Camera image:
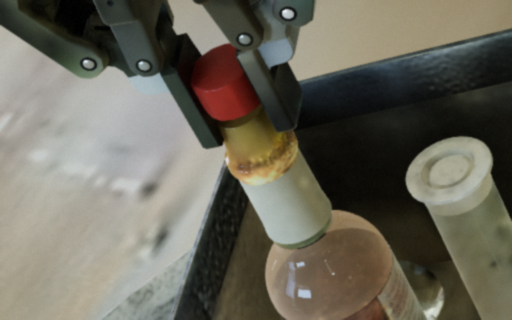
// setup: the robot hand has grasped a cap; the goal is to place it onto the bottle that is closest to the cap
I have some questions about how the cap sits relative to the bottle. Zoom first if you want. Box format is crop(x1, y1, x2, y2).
crop(170, 20, 300, 150)
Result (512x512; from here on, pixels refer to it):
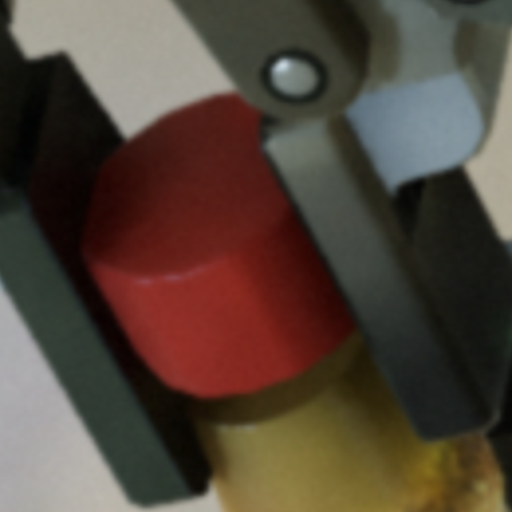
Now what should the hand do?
Move the cap 1.7 mm left and 2.6 mm to the far side. Then push it straight on.
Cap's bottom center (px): (265, 302)
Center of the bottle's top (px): (272, 354)
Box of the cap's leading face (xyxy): [144, 210, 388, 396]
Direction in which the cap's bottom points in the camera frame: [0.39, 0.70, 0.60]
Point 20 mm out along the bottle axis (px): (182, 190)
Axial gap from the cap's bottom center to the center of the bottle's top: 7.1 mm
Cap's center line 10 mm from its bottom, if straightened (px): (220, 219)
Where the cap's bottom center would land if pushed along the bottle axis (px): (297, 360)
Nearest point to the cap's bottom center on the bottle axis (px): (240, 296)
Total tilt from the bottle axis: 0.9°
